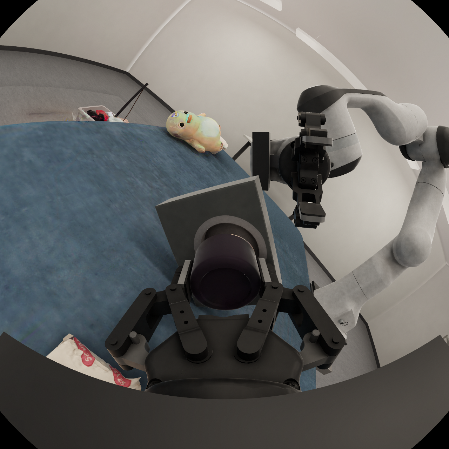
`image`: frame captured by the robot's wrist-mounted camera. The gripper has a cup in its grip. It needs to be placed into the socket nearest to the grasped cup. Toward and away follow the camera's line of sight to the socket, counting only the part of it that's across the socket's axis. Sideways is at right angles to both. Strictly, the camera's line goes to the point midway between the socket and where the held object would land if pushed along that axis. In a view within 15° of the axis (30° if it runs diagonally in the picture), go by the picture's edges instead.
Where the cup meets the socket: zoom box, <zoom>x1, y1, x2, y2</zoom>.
<zoom>180, 190, 280, 290</zoom>
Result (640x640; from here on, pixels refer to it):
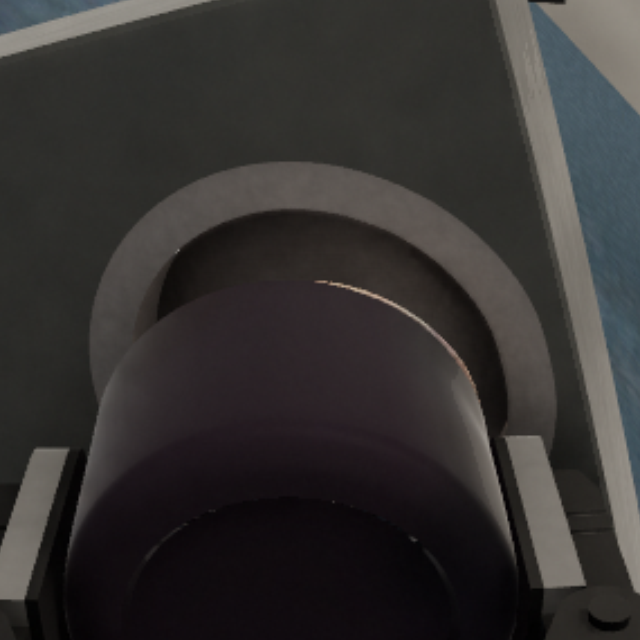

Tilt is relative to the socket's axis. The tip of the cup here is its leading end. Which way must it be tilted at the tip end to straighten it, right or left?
right

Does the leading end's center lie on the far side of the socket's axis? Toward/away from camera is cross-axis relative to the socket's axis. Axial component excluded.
yes

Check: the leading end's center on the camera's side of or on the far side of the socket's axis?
far side
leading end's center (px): (293, 449)
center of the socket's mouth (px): (314, 391)
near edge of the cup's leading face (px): (370, 287)
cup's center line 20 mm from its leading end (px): (293, 526)
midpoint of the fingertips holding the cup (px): (288, 507)
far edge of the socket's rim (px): (245, 527)
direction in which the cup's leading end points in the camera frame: [0.01, -0.38, 0.93]
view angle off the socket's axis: 32 deg
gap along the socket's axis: 10.7 mm
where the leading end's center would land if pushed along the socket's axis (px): (311, 414)
